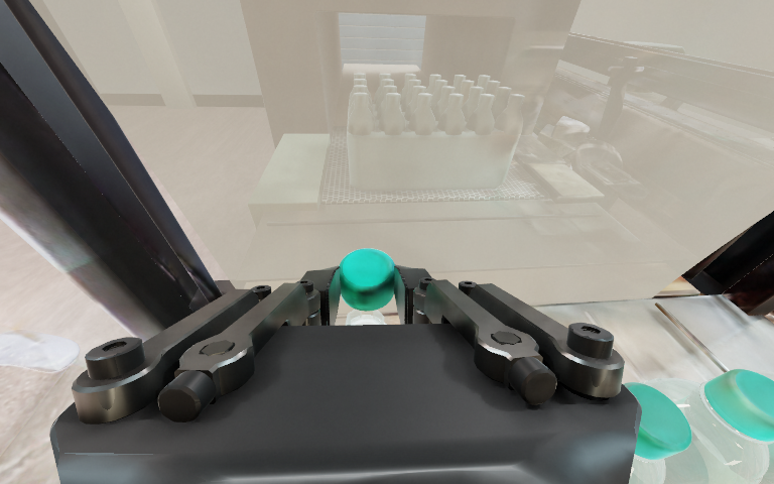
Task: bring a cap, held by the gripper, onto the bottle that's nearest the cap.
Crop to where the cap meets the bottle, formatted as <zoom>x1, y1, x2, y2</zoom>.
<zoom>310, 250, 420, 360</zoom>
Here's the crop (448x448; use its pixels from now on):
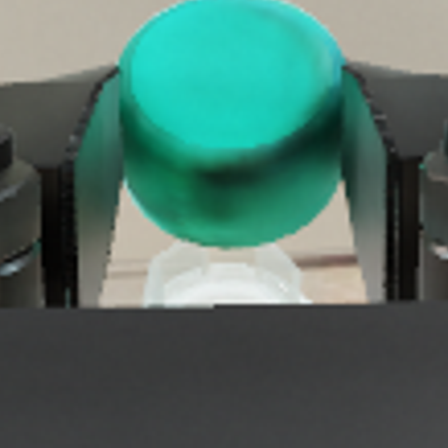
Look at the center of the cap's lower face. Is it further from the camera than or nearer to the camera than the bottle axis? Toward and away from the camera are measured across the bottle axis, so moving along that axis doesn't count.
Further
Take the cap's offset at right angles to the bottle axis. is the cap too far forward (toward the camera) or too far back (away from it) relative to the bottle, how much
too far back, 3 mm
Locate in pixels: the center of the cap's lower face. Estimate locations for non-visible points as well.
[233, 154]
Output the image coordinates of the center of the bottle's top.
[222, 292]
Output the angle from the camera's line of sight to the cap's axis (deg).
38
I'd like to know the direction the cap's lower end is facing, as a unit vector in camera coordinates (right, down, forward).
[-0.04, 0.73, 0.68]
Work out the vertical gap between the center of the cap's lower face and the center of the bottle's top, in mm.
29
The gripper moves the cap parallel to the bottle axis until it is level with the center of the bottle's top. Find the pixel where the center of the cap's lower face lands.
[236, 276]
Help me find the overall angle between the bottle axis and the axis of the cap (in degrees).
2
